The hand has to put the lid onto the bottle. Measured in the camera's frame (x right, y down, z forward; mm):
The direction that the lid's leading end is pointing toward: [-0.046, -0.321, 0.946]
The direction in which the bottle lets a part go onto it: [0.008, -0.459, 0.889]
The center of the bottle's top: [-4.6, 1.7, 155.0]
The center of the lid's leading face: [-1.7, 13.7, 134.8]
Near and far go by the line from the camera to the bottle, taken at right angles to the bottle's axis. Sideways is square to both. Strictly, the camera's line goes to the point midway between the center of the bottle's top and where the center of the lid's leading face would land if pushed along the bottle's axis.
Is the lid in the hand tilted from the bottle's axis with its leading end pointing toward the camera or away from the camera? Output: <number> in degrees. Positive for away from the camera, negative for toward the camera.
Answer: 9
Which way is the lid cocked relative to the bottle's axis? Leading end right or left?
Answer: Left
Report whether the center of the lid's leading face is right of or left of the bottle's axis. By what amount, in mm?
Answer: Right, 3 mm
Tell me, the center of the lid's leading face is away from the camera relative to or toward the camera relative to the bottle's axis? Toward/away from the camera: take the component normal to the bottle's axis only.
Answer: Away
